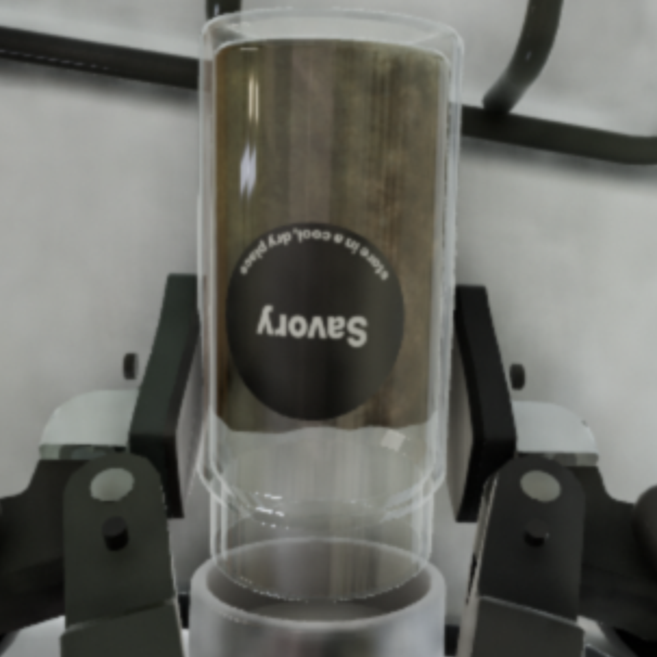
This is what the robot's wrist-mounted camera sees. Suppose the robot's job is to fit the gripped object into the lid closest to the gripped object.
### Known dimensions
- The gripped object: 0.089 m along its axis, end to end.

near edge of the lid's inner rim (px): [317, 620]
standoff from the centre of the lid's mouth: 6 mm
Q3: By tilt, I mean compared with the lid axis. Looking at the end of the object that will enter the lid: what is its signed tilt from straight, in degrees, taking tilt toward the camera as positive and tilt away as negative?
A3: -9°
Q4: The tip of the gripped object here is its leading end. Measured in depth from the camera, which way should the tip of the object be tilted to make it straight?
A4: Toward the camera
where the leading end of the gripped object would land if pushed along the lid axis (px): [320, 574]
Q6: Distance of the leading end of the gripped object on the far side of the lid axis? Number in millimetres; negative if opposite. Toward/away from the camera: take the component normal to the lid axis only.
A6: 0
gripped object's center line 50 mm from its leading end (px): [327, 265]
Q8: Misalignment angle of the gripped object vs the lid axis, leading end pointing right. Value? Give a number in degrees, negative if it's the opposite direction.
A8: 1
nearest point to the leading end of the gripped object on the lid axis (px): [320, 543]
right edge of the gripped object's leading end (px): [430, 543]
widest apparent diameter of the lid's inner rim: 224 px
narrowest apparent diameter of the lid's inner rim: 80 px
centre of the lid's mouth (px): [319, 574]
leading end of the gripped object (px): [321, 543]
